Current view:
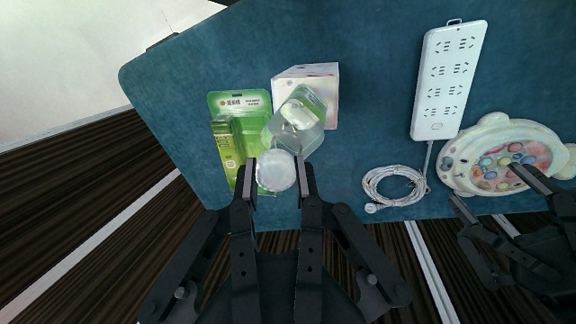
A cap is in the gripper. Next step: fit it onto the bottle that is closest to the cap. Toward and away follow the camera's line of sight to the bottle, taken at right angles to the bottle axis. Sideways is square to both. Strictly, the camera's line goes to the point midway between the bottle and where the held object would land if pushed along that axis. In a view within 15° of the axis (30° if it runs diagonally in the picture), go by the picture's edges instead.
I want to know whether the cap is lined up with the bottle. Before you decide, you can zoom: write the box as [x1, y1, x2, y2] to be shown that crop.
[240, 100, 340, 200]
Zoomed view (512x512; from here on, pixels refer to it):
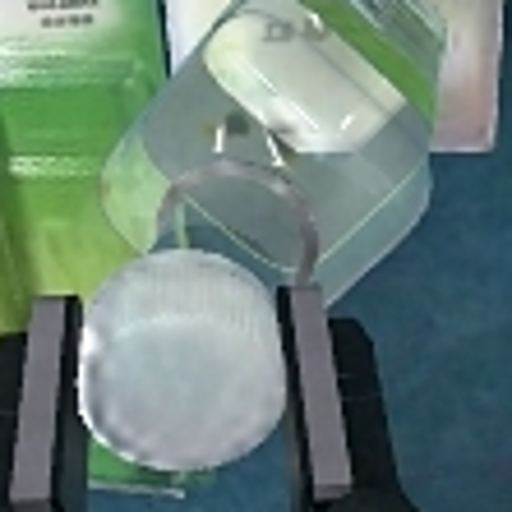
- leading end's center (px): [181, 330]
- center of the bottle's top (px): [235, 240]
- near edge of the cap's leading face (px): [216, 253]
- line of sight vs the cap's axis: 37.7°
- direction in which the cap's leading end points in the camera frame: [-0.06, -0.60, 0.80]
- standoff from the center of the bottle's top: 32.1 mm
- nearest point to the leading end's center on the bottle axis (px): [195, 329]
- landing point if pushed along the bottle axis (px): [224, 240]

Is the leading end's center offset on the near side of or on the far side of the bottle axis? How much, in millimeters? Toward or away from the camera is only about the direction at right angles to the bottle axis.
far side, 1.2 mm

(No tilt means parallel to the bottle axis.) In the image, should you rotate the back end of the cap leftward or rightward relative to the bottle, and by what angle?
Leftward, 15.7°

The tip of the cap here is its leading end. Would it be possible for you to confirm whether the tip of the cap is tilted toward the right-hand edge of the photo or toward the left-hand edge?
It is tilted toward the left-hand edge.
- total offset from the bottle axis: 2.3 mm
